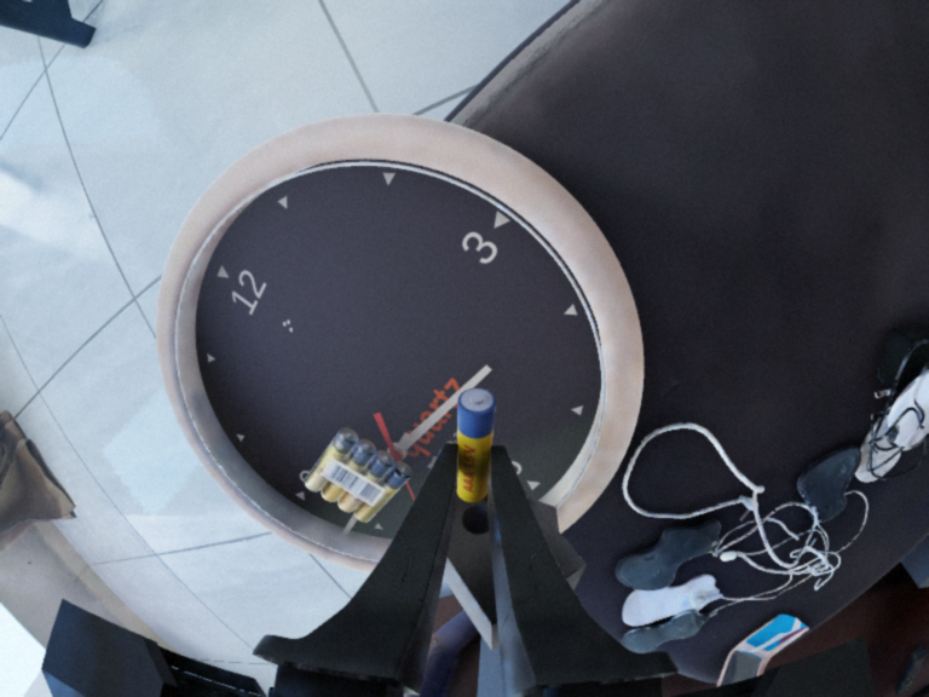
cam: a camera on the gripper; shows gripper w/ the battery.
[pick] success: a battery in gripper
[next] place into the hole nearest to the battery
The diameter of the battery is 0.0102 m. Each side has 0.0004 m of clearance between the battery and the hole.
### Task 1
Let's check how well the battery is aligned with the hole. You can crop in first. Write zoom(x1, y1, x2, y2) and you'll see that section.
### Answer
zoom(370, 410, 550, 590)
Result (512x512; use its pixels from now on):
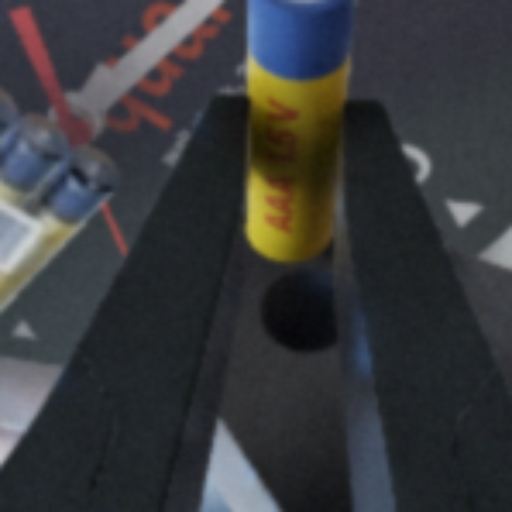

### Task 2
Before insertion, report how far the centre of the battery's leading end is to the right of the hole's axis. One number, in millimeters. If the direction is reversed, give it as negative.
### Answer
-1.4

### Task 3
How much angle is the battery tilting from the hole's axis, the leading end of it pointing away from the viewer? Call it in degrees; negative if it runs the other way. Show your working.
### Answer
Leading end at (289, 228)
30 mm back along its center line: (298, 62)
If it were straight, that would be at (277, 78)
The difference has a component of 14.4 px away from the viewer
At about 7.85 px/mm, that's 14.4 / 7.85 = 1.8 mm
Its tail end leans asin(1.8 / 30) = 3° that way, so its leading end points toward the viewer
=> -3

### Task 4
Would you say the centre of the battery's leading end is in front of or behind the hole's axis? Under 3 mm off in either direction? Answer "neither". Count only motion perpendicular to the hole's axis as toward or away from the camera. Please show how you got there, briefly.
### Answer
Leading end at (289, 228), hole at (308, 310)
Gap along the axis ≈ 2.7 mm
Pushed straight in, it lands at (290, 240)
Its miss has a component of 71.0 px away from the viewer
Scale that way ≈ 7.33 px/mm
Offset = 71.0 / 7.33 = 9.7 mm
=> behind
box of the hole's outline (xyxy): [260, 269, 355, 352]
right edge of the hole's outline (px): (355, 306)
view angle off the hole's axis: 27 degrees
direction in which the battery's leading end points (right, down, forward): [-0.02, 0.79, 0.61]
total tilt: 6 degrees
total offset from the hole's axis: 9.8 mm
